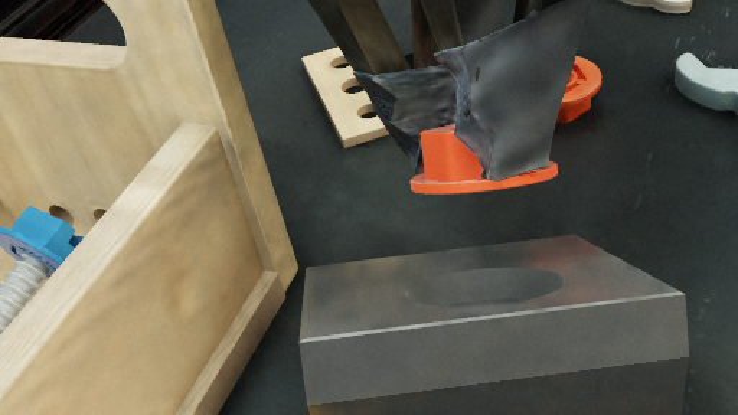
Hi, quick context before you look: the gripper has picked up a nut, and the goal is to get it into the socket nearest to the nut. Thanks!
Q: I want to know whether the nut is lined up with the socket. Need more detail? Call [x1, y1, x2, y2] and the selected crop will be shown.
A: [340, 110, 620, 390]
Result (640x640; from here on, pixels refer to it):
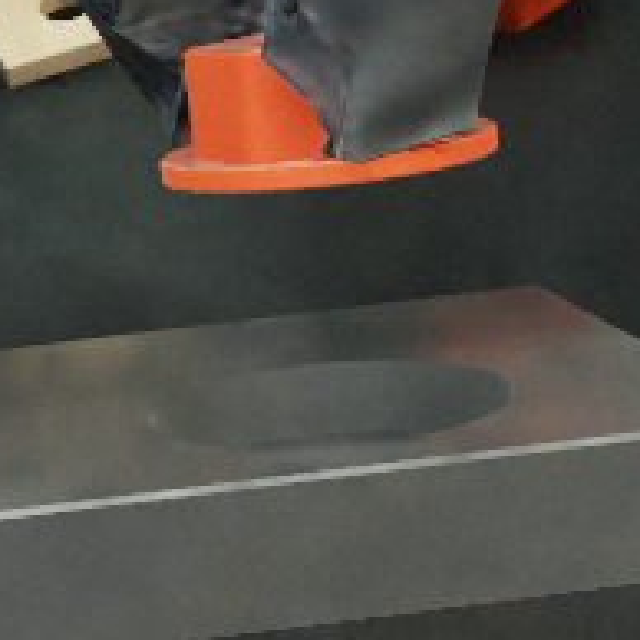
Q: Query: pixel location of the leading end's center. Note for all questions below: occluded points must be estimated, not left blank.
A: (328, 166)
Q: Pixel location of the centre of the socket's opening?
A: (330, 401)
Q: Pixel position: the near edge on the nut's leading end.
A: (332, 190)
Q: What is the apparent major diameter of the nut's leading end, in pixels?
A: 336
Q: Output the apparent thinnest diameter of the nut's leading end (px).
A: 43
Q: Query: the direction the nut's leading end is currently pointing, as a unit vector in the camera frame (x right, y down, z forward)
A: [0.13, 0.98, 0.14]
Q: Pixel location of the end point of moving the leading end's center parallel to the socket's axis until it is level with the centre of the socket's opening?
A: (350, 397)
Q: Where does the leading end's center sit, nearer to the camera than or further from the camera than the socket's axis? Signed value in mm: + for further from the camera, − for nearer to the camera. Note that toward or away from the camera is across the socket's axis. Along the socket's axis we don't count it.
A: 1.1
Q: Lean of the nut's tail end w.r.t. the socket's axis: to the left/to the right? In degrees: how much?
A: 0.7° left
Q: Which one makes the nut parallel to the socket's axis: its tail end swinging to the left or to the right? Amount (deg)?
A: 0.7° right
